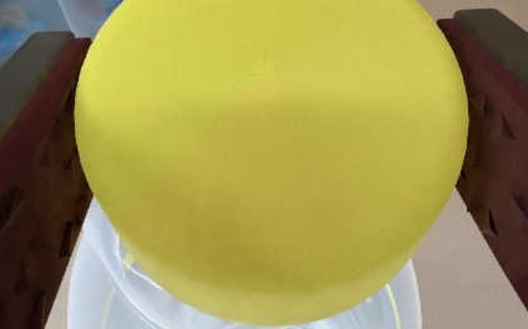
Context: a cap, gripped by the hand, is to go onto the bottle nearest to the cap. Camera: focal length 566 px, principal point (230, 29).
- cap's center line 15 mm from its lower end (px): (267, 84)
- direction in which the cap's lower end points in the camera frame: [0.05, 0.59, 0.81]
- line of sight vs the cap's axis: 24 degrees
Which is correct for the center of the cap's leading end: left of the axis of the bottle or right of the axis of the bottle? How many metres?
right, 0.0063 m
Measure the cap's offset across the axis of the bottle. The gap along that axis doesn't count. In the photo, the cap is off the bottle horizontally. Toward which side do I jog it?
The left side
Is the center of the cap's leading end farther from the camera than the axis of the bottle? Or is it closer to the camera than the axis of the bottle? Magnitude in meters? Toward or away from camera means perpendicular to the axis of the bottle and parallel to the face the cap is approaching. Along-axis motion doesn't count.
closer, 0.0009 m
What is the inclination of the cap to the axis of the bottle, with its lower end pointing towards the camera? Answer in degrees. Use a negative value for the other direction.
-5
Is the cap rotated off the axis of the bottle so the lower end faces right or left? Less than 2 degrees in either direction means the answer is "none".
none
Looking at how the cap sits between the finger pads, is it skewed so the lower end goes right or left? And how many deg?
left, 1 degree
